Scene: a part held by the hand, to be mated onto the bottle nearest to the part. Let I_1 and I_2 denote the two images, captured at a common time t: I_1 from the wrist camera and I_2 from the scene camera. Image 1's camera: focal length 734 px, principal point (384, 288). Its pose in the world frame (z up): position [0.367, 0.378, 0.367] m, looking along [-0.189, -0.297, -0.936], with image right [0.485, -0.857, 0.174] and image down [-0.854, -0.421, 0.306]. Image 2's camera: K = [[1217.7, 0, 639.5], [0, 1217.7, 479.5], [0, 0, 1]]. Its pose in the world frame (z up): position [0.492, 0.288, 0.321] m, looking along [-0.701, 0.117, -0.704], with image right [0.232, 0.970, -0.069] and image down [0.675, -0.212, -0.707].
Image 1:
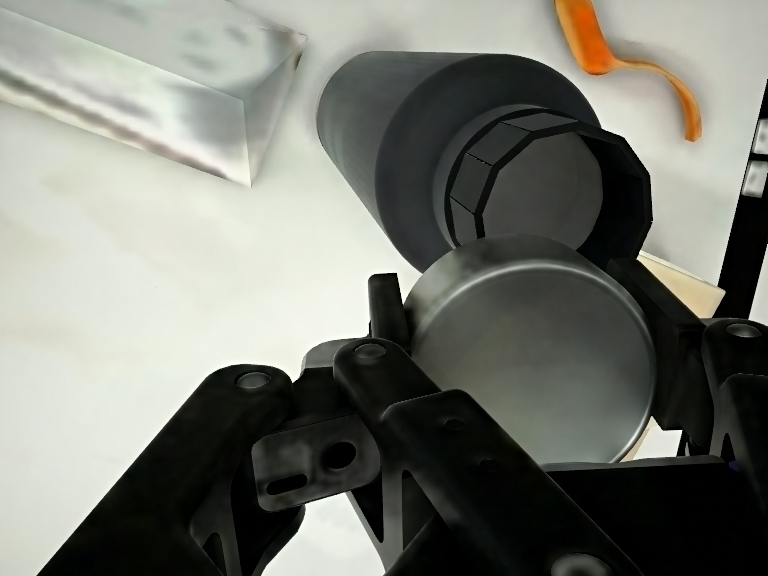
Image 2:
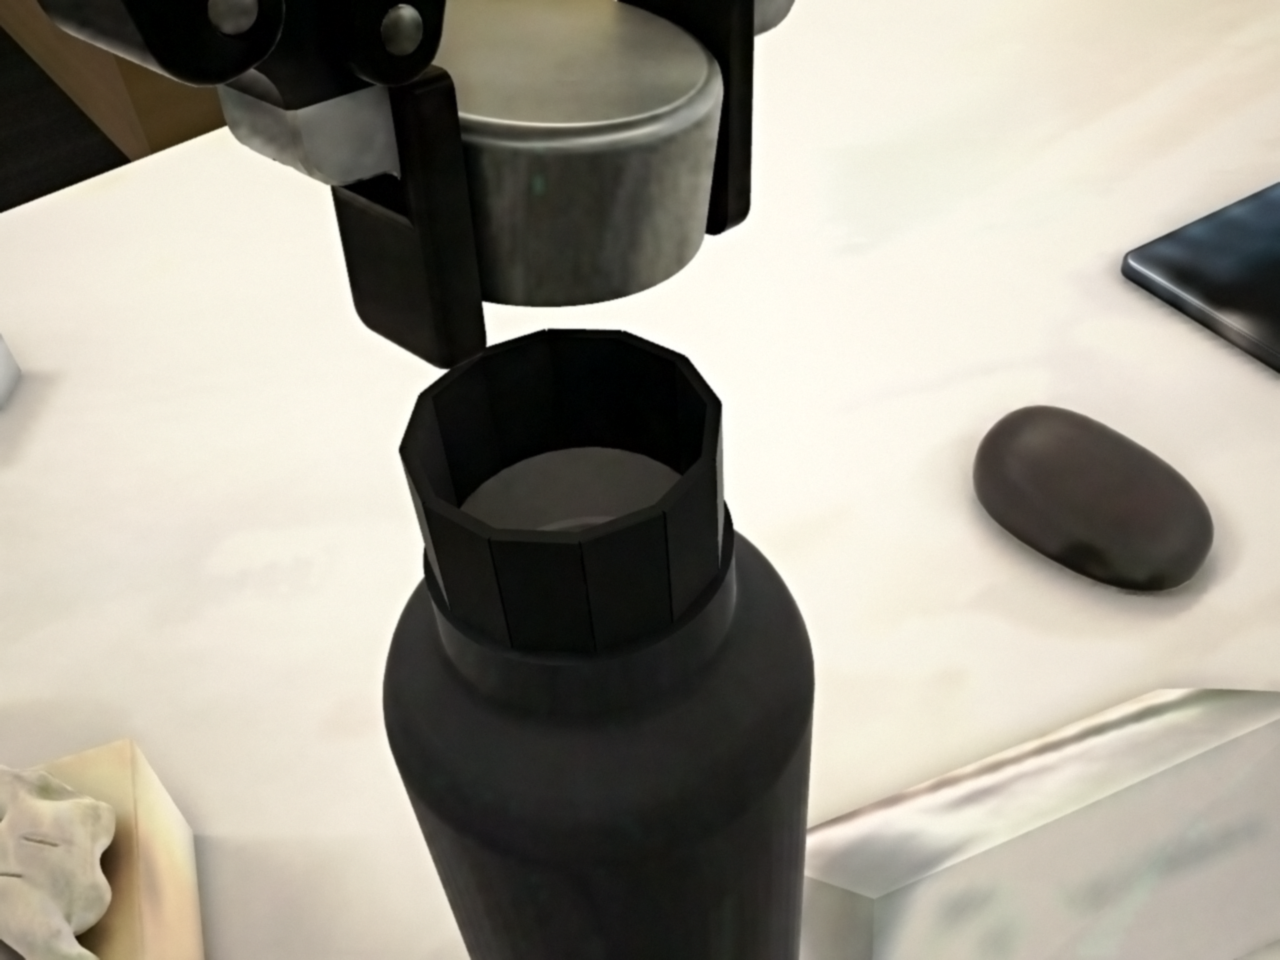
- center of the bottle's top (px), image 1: (565, 218)
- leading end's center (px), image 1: (508, 344)
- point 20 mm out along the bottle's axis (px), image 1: (605, 239)
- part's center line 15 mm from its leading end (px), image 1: (521, 370)
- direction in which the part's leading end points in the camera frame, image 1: [-0.02, -0.26, 0.97]
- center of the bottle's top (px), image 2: (561, 424)
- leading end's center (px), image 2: (533, 213)
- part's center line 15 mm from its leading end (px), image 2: (536, 114)
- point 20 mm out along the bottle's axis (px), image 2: (542, 305)
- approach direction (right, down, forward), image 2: [0.07, 0.71, 0.70]
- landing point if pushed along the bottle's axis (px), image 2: (545, 294)
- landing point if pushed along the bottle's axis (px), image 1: (488, 321)
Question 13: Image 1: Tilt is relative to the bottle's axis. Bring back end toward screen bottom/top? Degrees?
Toward screen bottom, 3.1°
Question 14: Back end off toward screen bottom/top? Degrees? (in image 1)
Toward screen top, 3.1°
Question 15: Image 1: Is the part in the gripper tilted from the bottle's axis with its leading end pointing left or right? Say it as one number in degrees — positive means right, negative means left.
9.1
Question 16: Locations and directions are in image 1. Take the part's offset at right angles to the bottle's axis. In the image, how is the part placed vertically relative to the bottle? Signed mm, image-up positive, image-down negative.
-24.5 mm
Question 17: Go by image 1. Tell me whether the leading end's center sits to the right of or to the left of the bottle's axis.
left
